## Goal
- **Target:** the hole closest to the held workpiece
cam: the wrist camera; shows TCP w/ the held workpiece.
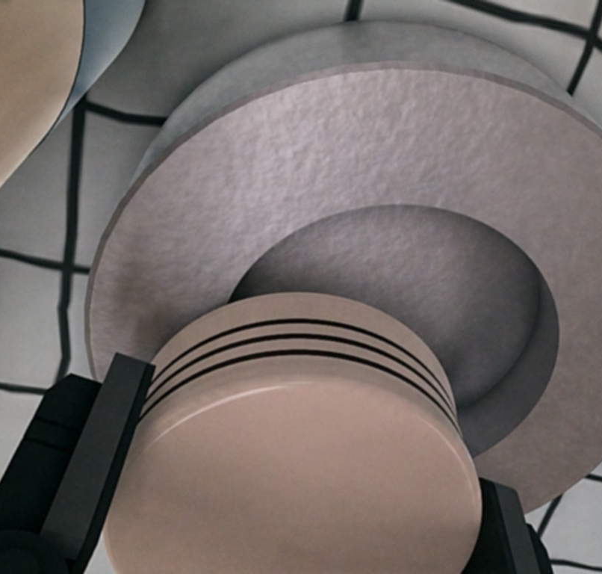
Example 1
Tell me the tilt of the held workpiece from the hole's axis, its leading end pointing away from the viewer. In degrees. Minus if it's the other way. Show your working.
If it were straight, the held workpiece would be seen about 43° from end-on
It's seen about 39° from end-on
Its rear end leans 43 - 39 = 4° toward the viewer, so its leading end points away from the viewer
Answer: 4

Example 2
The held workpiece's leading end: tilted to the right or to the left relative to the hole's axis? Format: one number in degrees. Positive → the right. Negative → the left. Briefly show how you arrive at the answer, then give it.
Leading end at (297, 431)
20 mm back along its center line: (296, 505)
If it were straight, that would be at (295, 510)
The difference has a component of 2.2 px to the right
At about 5.75 px/mm, that's 2.2 / 5.75 = 0.4 mm
Its rear end leans asin(0.4 / 20) = 1° that way, so its leading end points to the left
Answer: -1

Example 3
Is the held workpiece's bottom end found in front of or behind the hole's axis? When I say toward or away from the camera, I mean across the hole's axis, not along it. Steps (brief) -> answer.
Leading end at (297, 431), hole at (390, 359)
Gap along the axis ≈ 5.4 mm
Pushed straight in, it lands at (298, 413)
Its miss has a component of 48.5 px away from the viewer
Scale that way ≈ 3.88 px/mm
Offset = 48.5 / 3.88 = 12.5 mm
Answer: behind

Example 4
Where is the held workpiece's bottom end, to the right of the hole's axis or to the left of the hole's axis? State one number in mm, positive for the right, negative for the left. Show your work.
Leading end at (297, 431), hole at (390, 359)
Gap along the axis ≈ 5.4 mm
Pushed straight in, it lands at (298, 413)
Its miss has a component of 94.9 px to the left
Scale that way ≈ 4.99 px/mm
Offset = 94.9 / 4.99 = 19.0 mm
Answer: -19.0
